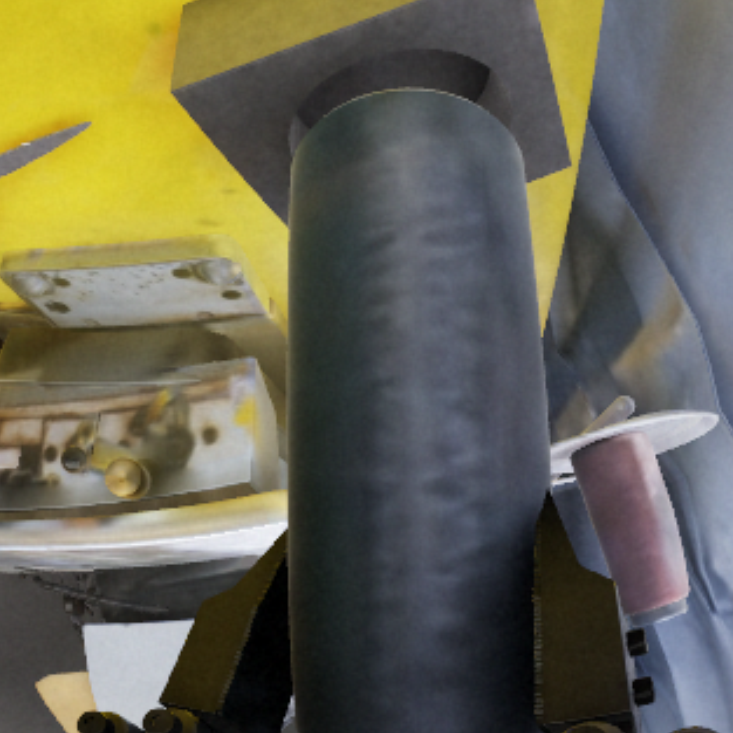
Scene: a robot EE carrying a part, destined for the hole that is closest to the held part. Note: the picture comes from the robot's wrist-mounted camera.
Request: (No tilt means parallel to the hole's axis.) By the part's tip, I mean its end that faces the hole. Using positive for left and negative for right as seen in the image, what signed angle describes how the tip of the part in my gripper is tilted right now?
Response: -8°
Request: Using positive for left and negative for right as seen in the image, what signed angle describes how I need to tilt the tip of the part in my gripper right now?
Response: 8°
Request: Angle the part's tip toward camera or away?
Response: toward
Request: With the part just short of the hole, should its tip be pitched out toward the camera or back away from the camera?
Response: Out toward the camera
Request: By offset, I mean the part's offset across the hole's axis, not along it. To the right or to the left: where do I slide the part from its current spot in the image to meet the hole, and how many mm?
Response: To the right, 1.4 mm
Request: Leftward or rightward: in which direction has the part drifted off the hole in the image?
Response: Leftward
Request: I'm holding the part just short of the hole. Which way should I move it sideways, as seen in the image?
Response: Right.
